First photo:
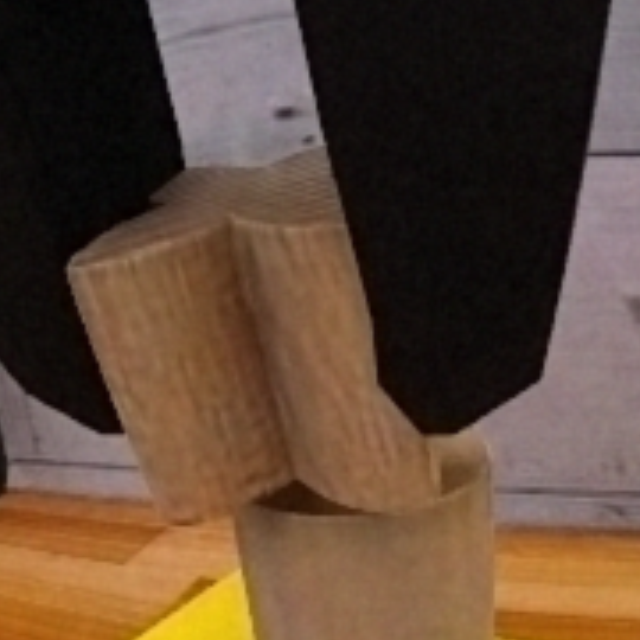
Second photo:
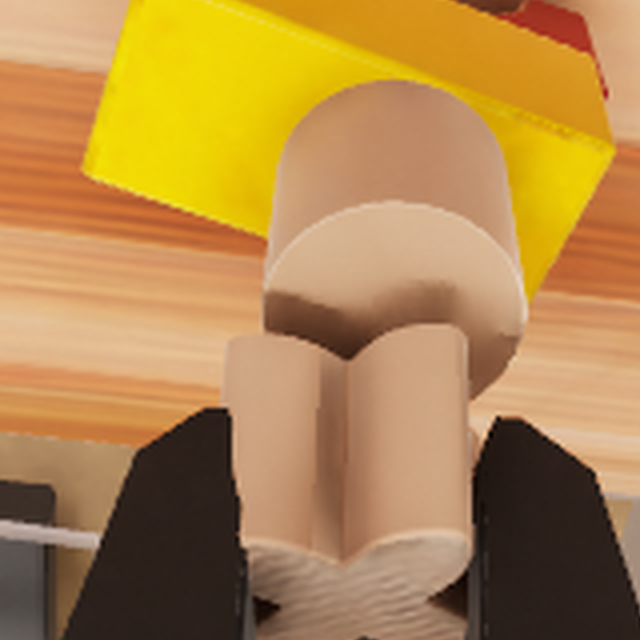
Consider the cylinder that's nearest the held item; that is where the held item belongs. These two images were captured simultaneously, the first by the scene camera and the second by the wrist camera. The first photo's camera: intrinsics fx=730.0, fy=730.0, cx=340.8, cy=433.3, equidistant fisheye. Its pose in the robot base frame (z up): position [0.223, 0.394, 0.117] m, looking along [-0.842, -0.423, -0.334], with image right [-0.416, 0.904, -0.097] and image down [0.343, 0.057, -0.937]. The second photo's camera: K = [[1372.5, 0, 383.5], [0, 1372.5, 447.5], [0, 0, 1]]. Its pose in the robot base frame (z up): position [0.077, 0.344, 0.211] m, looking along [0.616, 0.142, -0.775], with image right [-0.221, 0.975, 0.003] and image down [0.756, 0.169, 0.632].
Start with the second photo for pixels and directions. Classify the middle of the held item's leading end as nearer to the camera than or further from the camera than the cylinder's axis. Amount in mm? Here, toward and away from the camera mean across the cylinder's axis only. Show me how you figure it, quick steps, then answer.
The second photo: leading end at [361, 403], cylinder at [393, 321]
The first photo: leading end at [304, 433], cylinder at [358, 456]
Let g be the gap along the axis, d the offset away from the second photo's camera, and s the offset to the right in the second photo
s ≈ -3.5 mm
In the second photo it looks 8.7 mm out along the axis: 0.56 g + 0.83 d + 0.02 s = 8.7
In the first photo it looks 2.7 mm out along the axis: 0.93 g - 0.36 d - 0.08 s = 2.7
Solving: g = 5.3 mm, d = 7.0 mm
Answer: Further, 7.0 mm
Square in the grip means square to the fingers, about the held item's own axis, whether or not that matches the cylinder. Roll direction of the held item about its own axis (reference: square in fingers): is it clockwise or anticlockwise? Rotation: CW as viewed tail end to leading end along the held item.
Anticlockwise
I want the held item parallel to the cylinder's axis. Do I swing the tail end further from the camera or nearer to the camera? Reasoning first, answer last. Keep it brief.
Leading end at [361, 403]
20 mm back along its center line: [356, 564]
If it were straight, that would be at [359, 528]
The difference has a component of 40.7 px further from the camera
At about 7.45 px/mm, that's 40.7 / 7.45 = 5.5 mm
Its tail end leans asin(5.5 / 20) = 16° that way, so its leading end points nearer to the camera
Answer: Nearer
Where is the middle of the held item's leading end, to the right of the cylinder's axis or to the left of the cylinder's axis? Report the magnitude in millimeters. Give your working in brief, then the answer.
Leading end at [361, 403], cylinder at [393, 321]
Gap along the axis ≈ 5.3 mm
Pushed straight on, it lands at [361, 373]
Its miss has a component of 31.9 px to the left
Scale that way ≈ 9.17 px/mm
Offset = 31.9 / 9.17 = 3.5 mm
Answer: Left, 3.5 mm
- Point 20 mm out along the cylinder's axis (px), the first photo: [339, 269]
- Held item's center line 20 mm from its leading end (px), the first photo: [258, 240]
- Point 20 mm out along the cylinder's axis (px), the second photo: [395, 437]
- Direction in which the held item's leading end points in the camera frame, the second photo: [0.01, -0.82, 0.57]
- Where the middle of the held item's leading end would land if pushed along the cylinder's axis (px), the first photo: [310, 483]
